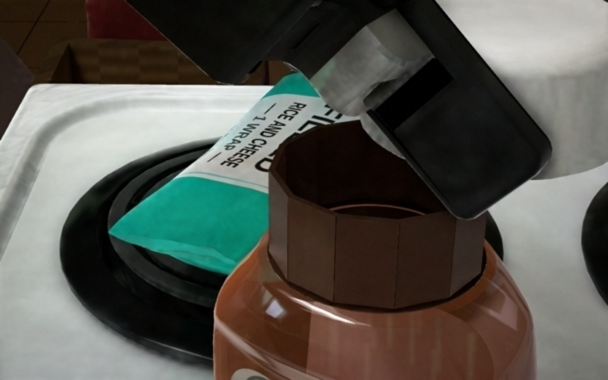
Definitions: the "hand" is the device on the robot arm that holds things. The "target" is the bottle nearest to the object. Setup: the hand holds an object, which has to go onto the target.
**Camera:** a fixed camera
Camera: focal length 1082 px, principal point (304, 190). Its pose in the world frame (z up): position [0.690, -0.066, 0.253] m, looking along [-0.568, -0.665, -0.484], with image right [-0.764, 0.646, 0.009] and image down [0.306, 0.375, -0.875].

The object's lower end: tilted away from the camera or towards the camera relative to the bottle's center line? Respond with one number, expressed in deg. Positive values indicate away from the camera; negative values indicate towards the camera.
-1
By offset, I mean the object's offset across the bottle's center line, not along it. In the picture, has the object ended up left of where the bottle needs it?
No
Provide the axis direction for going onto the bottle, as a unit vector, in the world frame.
[0.00, 0.00, -1.00]
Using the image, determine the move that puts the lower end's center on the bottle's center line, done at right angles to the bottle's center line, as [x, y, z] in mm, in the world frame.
[14.8, -16.4, 0.0]
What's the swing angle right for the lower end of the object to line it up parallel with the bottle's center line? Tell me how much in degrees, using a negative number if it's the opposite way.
0
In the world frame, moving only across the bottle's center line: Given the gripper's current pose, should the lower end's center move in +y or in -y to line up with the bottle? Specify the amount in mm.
-y, 16 mm
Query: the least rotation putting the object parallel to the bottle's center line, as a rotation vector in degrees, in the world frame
[0, 1, 0]
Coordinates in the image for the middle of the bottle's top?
(381, 165)
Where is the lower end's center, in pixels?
(490, 121)
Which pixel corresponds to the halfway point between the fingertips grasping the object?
(568, 149)
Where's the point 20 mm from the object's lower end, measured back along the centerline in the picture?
(500, 28)
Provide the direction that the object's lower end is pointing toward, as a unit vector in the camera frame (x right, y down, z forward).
[-0.02, 0.88, 0.47]
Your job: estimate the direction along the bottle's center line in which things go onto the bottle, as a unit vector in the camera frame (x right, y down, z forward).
[-0.01, 0.87, 0.48]
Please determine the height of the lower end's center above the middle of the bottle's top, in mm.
12 mm
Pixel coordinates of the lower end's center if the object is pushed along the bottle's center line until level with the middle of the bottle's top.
(485, 173)
